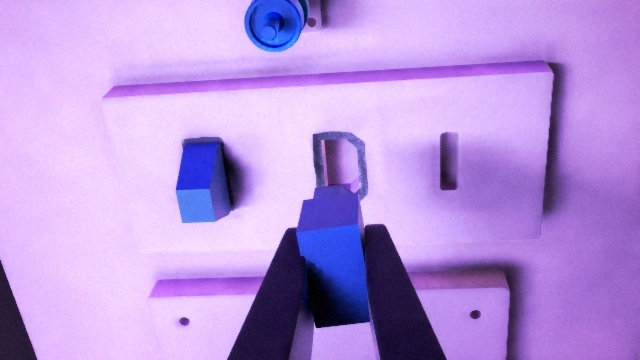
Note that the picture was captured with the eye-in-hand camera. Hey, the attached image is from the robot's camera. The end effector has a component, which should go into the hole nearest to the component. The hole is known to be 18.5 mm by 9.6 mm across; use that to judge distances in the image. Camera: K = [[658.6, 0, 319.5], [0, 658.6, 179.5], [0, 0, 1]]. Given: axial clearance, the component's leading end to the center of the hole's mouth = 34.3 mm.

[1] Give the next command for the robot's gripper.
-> Swing the component's rear end 7° away from the camera, pivoting on its leading end. Roll it 5° clockwise, as seen from its rear end. Shift the component 0.8 mm left and 4.9 mm away from the camera. Then push it straight in.
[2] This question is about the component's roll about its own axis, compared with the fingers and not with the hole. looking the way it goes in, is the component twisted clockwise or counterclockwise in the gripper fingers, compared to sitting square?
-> counterclockwise
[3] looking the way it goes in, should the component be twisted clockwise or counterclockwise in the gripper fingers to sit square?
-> clockwise
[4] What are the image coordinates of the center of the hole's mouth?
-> (341, 170)
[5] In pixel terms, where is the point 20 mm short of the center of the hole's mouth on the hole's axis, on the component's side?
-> (337, 207)
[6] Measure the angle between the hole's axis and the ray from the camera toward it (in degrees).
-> 27
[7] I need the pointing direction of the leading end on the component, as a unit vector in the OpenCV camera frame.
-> [0.06, -0.36, 0.93]
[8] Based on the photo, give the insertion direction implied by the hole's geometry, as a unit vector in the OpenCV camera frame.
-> [0.07, -0.47, 0.88]
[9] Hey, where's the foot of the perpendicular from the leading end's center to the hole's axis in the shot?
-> (335, 239)
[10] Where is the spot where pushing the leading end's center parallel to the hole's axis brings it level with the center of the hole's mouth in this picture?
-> (345, 154)
